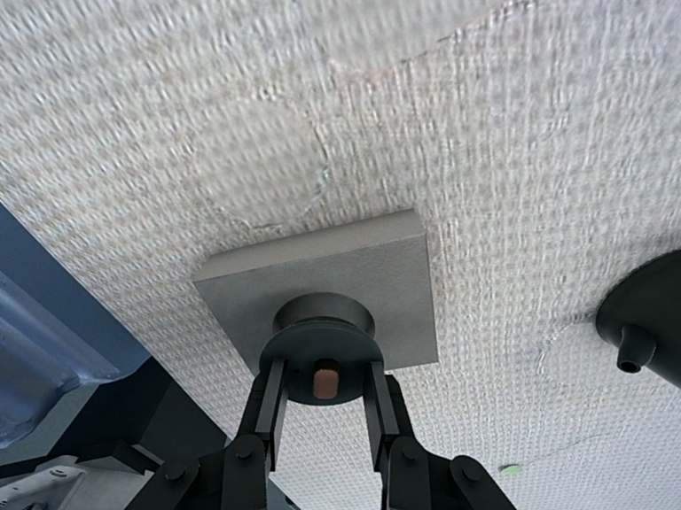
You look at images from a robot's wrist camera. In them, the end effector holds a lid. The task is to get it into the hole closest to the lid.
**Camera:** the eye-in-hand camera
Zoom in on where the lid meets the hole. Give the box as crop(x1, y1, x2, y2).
crop(250, 210, 460, 420)
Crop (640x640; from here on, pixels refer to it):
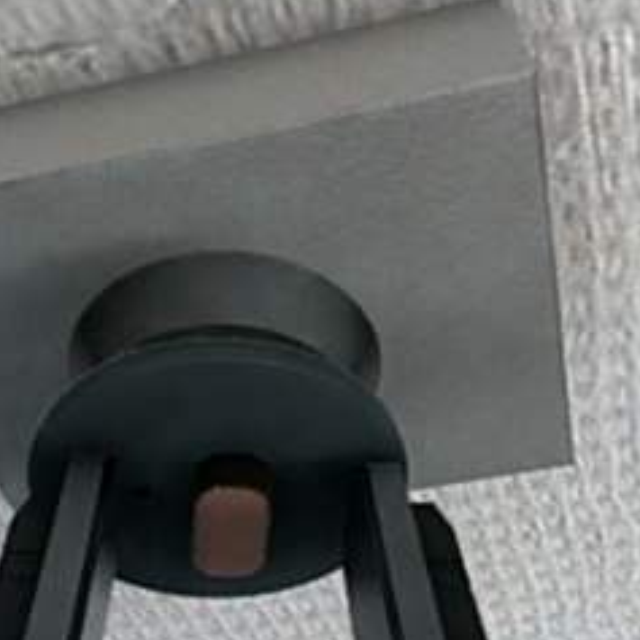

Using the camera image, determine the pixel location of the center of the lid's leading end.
(221, 427)

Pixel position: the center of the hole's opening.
(225, 371)

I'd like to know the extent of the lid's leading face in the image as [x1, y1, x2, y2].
[76, 322, 362, 517]

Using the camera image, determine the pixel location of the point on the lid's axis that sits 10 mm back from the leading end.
(219, 477)

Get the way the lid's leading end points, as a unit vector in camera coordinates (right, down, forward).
[-0.03, -0.53, 0.85]

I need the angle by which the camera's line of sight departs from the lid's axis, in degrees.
50

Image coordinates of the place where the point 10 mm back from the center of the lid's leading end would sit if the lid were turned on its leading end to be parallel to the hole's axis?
(218, 478)

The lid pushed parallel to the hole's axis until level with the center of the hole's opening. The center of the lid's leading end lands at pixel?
(226, 327)

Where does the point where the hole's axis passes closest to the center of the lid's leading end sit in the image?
(220, 473)

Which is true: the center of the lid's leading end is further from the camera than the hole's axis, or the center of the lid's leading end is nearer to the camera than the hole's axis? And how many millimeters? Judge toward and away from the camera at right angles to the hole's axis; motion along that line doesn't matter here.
12.2 mm nearer

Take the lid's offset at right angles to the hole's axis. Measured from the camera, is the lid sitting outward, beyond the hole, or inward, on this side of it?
Inward
